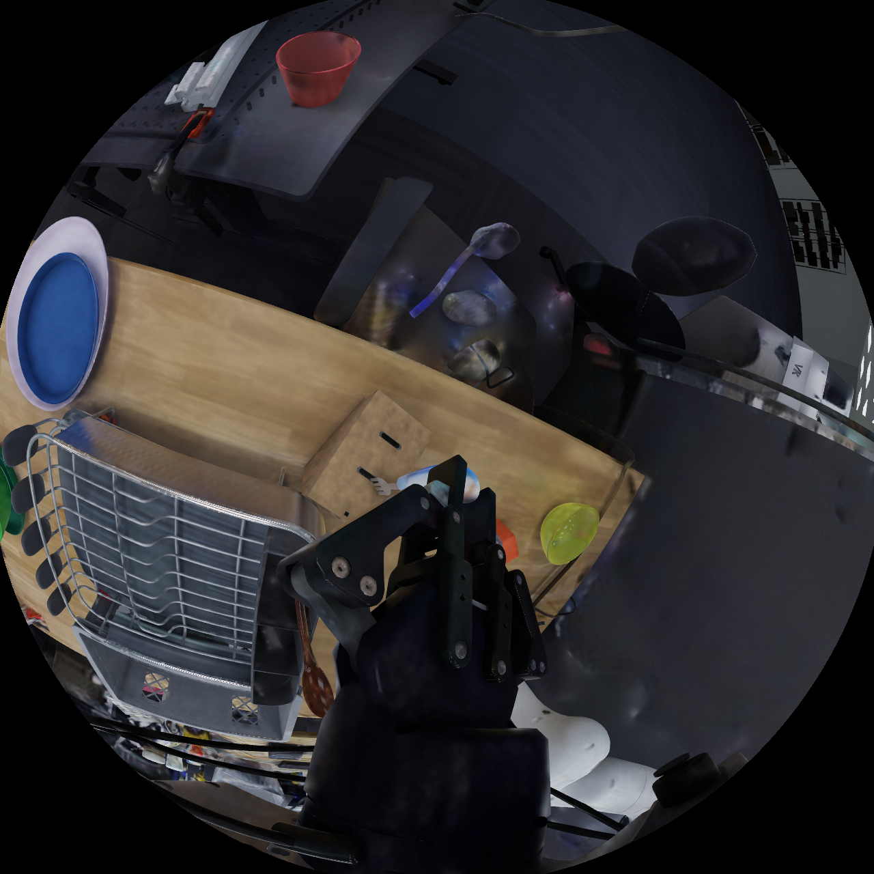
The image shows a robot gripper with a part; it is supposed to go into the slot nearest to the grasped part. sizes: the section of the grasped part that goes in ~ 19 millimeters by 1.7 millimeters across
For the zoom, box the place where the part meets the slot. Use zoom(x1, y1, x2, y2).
zoom(320, 430, 420, 530)
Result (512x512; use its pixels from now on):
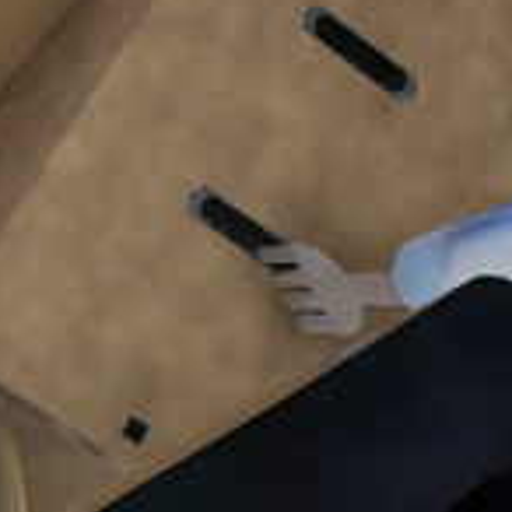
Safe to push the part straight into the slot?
No. Turn the part 27° counterclockwise, as seen from its tail end. Move the part 10 mm up in the image and 5 mm toward the camera. Then guide it straight in.
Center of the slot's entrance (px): (250, 236)
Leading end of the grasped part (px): (281, 289)
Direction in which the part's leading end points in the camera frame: [-0.54, 0.15, 0.83]
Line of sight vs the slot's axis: 19°
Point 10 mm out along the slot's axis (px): (268, 234)
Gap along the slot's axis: 1 mm
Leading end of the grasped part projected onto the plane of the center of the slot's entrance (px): (279, 289)
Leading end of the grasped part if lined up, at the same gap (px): (252, 236)
